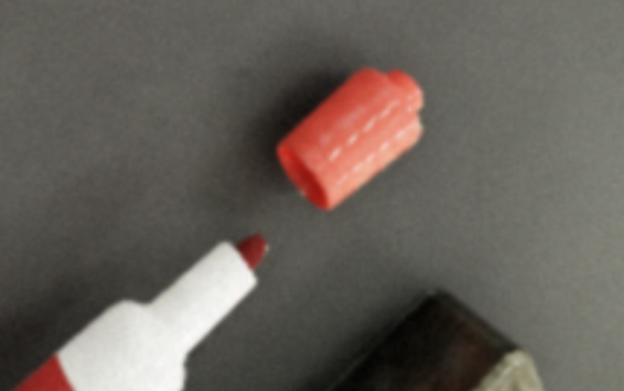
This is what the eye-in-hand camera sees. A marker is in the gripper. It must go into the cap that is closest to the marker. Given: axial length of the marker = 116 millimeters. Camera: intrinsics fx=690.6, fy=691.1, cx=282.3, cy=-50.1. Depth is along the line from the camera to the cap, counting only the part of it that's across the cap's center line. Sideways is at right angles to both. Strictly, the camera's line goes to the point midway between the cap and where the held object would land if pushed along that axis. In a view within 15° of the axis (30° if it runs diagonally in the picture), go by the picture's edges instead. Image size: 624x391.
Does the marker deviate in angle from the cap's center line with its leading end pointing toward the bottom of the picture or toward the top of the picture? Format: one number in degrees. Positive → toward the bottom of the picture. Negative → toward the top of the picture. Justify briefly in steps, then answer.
Leading end at (262, 240)
20 mm back along its center line: (169, 326)
If it were straight, that would be at (167, 323)
The difference has a component of 3.8 px toward the bottom of the picture
At about 6.51 px/mm, that's 3.8 / 6.51 = 0.6 mm
Its rear end leans asin(0.6 / 20) = 2° that way, so its leading end points toward the top of the picture
Final answer: -2
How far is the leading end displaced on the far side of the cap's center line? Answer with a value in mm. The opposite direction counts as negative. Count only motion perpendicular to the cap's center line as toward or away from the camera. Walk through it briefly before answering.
Leading end at (262, 240), cap at (302, 177)
Gap along the axis ≈ 14.4 mm
Pushed straight in, it lands at (323, 187)
Its miss has a component of 10.2 px to the near side
Scale that way ≈ 1.56 px/mm
Offset = 10.2 / 1.56 = 6.5 mm
Final answer: -6.5
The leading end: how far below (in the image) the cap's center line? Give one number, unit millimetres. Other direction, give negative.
3.8
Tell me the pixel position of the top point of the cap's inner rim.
(280, 148)
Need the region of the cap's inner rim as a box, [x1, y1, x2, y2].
[279, 147, 326, 206]
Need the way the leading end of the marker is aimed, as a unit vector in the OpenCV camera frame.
[0.74, -0.53, 0.40]
